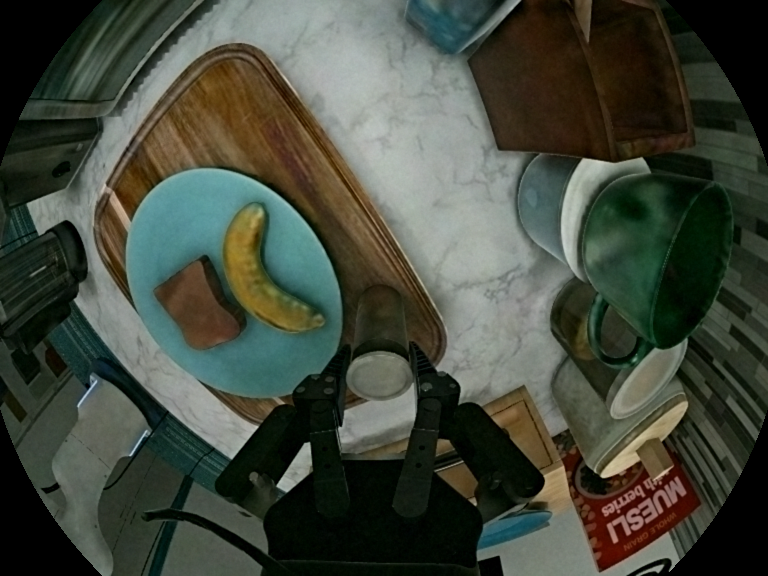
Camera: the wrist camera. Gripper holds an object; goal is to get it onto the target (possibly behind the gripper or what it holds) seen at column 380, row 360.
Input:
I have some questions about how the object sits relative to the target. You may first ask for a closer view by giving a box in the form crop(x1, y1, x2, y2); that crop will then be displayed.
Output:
crop(340, 320, 450, 430)
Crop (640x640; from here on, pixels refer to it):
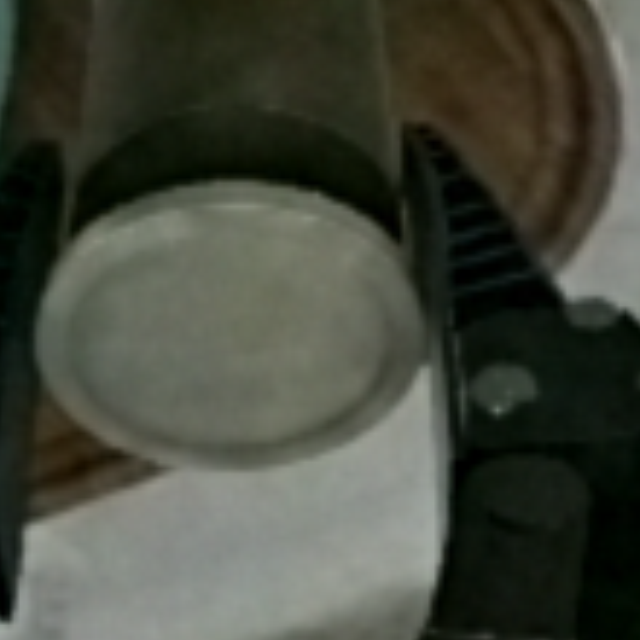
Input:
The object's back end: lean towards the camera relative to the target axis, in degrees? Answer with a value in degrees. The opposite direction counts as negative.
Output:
-2
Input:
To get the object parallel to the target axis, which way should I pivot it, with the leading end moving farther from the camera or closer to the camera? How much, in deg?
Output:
Farther, 2 degrees
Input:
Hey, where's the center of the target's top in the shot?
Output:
(235, 238)
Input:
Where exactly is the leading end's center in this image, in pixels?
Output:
(231, 320)
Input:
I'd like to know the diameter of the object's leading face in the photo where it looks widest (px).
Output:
382 px
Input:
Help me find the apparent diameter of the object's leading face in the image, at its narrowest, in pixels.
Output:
262 px
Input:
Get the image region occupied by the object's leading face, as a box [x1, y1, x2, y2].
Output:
[40, 177, 422, 441]
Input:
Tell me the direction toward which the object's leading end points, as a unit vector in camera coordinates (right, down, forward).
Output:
[-0.01, -0.47, 0.88]
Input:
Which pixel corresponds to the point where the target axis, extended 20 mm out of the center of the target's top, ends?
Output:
(236, 360)
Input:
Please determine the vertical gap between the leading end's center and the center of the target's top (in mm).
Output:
13.3 mm
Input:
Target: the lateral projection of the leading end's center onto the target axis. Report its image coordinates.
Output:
(236, 317)
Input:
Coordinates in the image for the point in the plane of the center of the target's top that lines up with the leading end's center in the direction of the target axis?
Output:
(231, 241)
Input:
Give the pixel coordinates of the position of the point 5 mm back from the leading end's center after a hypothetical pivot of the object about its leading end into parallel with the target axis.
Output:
(231, 352)
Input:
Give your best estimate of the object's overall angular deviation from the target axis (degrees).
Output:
2 degrees
